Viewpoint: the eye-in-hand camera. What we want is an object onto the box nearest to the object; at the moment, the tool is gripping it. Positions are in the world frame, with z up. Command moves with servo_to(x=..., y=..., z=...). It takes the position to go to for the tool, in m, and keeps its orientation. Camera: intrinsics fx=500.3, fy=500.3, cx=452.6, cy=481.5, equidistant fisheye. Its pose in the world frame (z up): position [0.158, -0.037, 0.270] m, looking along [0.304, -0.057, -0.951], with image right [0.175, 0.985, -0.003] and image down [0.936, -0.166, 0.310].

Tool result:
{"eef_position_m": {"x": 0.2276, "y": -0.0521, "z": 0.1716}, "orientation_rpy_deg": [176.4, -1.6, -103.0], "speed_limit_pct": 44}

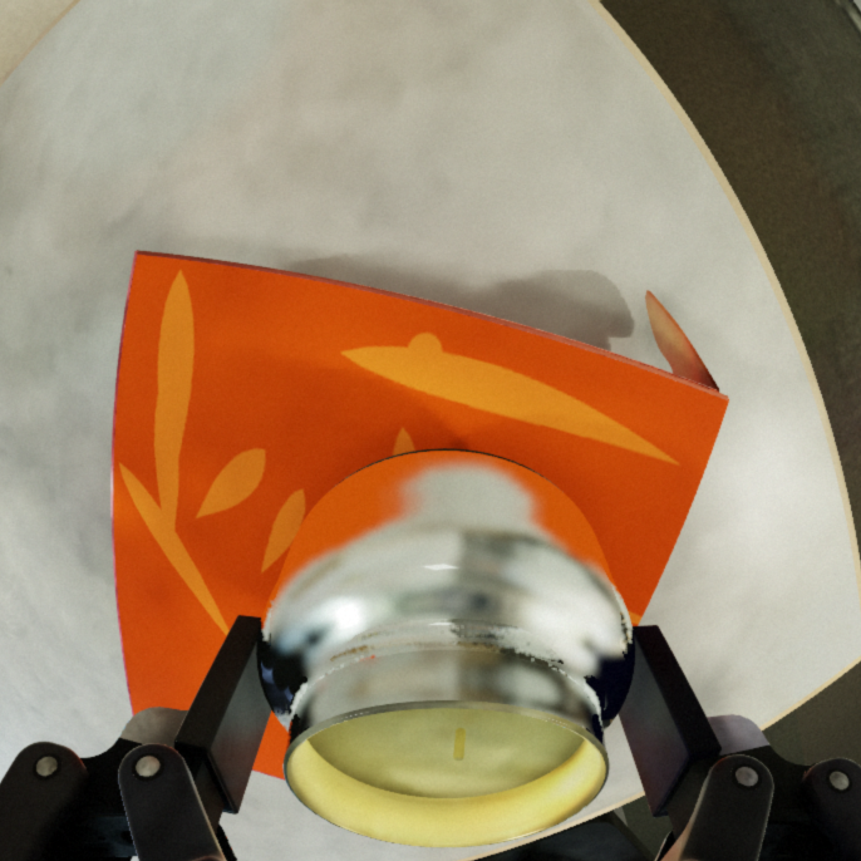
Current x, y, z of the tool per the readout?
{"x": 0.2276, "y": -0.0521, "z": 0.1716}

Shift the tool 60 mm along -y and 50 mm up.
servo_to(x=0.2276, y=-0.1121, z=0.2216)
